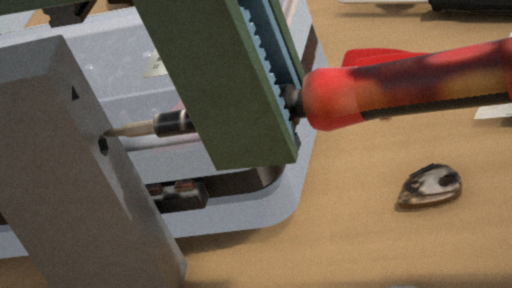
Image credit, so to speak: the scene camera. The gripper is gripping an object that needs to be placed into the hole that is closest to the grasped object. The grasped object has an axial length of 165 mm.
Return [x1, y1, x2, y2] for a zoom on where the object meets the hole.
[70, 80, 200, 210]
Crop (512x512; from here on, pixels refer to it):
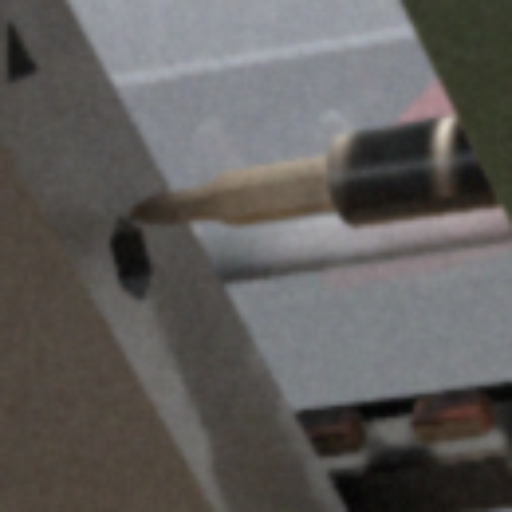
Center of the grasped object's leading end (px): (131, 215)
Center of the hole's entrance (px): (131, 258)
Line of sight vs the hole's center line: 65°
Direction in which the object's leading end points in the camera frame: [-0.91, 0.13, 0.39]
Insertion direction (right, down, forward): [-0.94, 0.17, 0.31]

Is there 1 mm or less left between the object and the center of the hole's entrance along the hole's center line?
Yes
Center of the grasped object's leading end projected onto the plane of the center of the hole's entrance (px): (128, 215)
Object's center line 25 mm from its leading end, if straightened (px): (439, 156)
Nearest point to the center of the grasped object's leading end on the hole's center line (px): (134, 257)

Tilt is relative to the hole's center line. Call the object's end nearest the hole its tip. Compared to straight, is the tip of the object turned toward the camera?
No

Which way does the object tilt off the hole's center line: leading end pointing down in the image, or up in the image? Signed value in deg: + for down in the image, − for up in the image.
-2

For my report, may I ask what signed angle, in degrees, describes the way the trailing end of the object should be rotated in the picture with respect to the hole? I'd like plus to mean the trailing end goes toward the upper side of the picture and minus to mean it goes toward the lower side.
+2°
